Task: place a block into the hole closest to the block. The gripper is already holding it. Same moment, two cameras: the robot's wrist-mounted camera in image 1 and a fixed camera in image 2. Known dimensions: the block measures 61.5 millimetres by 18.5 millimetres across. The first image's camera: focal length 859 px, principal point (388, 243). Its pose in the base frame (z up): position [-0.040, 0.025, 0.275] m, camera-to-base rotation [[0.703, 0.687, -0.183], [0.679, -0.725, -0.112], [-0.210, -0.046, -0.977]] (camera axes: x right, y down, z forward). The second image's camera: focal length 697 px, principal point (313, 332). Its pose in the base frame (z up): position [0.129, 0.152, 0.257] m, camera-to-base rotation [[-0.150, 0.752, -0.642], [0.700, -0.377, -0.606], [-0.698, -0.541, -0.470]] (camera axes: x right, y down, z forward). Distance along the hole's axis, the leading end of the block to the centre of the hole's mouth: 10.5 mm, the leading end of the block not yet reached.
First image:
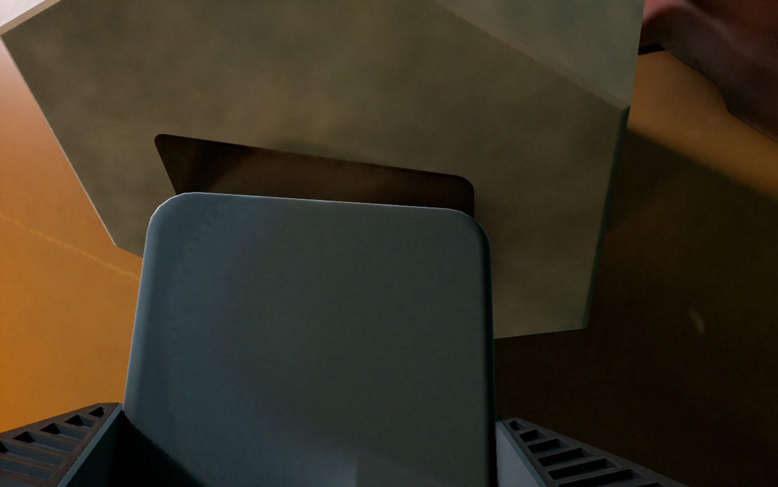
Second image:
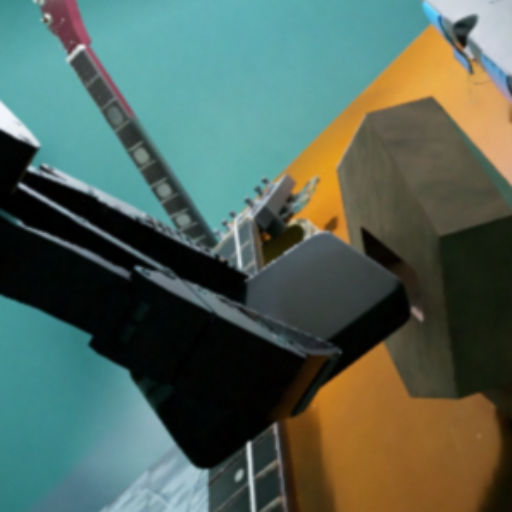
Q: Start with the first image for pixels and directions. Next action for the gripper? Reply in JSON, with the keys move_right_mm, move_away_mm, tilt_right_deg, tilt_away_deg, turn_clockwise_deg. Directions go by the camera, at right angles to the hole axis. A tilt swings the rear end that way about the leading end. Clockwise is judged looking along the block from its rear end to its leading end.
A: {"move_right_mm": -3.3, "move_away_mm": 8.5, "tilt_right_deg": -17, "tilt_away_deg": -9, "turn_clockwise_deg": -13}
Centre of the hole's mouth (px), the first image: (313, 193)
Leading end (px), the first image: (322, 216)
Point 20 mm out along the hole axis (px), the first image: (282, 271)
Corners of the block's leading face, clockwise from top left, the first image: (169, 185), (474, 206), (457, 242), (180, 225)
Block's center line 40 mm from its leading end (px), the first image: (311, 429)
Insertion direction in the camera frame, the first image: [0.25, -0.78, 0.57]
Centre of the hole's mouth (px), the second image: (389, 270)
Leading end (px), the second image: (369, 267)
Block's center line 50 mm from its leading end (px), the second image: (273, 336)
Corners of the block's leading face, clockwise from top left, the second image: (327, 227), (406, 280), (415, 311), (338, 257)
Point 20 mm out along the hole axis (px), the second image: (346, 283)
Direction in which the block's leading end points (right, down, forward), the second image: [0.79, -0.58, 0.22]
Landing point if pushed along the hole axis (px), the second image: (392, 260)
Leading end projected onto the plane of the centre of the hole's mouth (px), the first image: (338, 175)
